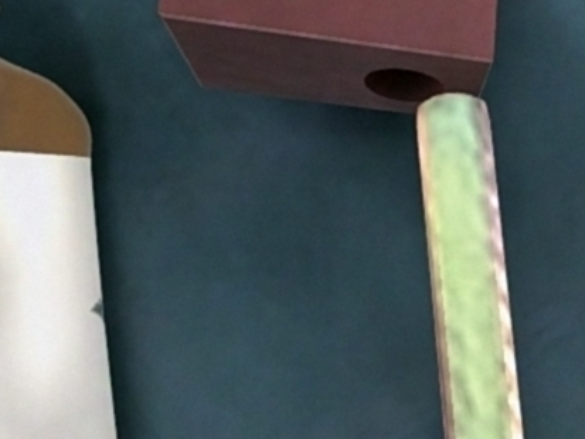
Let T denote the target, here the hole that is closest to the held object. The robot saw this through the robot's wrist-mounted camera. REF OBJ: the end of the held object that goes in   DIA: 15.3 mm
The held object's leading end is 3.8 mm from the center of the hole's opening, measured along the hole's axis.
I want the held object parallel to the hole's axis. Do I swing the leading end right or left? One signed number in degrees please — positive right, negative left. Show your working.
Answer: Leading end at (451, 102)
50 mm back along its center line: (474, 336)
If it were straight, that would be at (435, 336)
The difference has a component of 39.6 px right
At about 4.91 px/mm, that's 39.6 / 4.91 = 8.1 mm
Its tail end leans asin(8.1 / 50) = 9° that way, so its leading end points left
=> 9

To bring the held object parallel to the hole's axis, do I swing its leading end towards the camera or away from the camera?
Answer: away

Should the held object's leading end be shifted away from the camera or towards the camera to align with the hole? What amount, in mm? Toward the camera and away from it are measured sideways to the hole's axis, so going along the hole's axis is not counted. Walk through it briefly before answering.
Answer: Leading end at (451, 102), hole at (404, 86)
Gap along the axis ≈ 3.8 mm
Pushed straight in, it lands at (452, 85)
Its miss has a component of 5.7 px towards the camera
Scale that way ≈ 1.87 px/mm
Offset = 5.7 / 1.87 = 3.0 mm
=> 3.0 mm away
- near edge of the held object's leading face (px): (453, 89)
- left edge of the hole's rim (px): (363, 81)
